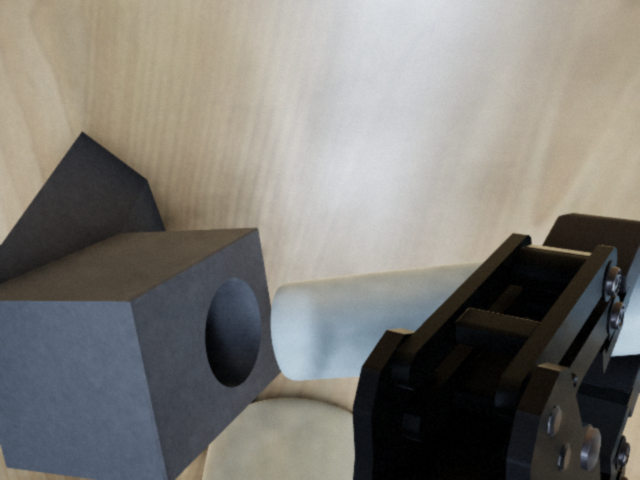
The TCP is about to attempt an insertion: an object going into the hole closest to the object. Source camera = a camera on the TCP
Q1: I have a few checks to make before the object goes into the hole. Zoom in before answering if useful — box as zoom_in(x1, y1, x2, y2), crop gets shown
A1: zoom_in(170, 190, 460, 480)
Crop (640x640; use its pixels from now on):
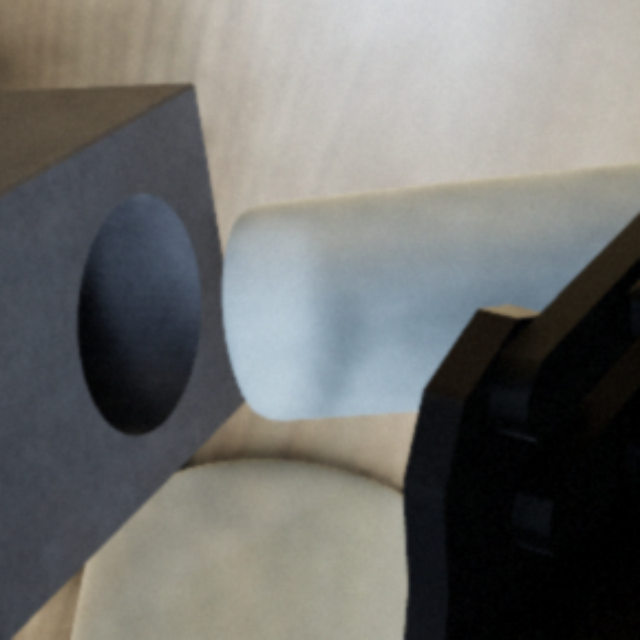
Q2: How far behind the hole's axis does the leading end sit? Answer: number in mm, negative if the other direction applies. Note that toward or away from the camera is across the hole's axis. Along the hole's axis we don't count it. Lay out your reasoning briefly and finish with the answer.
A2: Leading end at (256, 312), hole at (143, 314)
Gap along the axis ≈ 9.7 mm
Pushed straight in, it lands at (181, 310)
Its miss has a component of 37.5 px away from the viewer
Scale that way ≈ 4.44 px/mm
Offset = 37.5 / 4.44 = 8.4 mm
Answer: +8.4
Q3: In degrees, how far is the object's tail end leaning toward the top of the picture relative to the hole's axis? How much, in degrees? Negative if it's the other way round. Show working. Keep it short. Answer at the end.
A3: Leading end at (256, 312)
20 mm back along its center line: (427, 296)
If it were straight, that would be at (421, 316)
The difference has a component of 20.7 px toward the top of the picture
At about 9.27 px/mm, that's 20.7 / 9.27 = 2.2 mm
Its tail end leans asin(2.2 / 20) = 6° that way, so its leading end points toward the bottom of the picture
Answer: +6
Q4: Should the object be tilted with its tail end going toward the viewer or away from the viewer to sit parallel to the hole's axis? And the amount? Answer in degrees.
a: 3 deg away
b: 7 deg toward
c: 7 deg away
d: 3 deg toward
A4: b
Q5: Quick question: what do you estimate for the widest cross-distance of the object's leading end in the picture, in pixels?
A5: 214
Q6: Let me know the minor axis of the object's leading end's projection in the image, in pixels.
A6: 72
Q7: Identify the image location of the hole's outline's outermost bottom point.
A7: (138, 435)
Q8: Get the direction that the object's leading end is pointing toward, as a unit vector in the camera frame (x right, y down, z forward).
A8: [-0.95, 0.12, 0.28]
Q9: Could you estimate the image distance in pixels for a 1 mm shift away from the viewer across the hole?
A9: 4.6
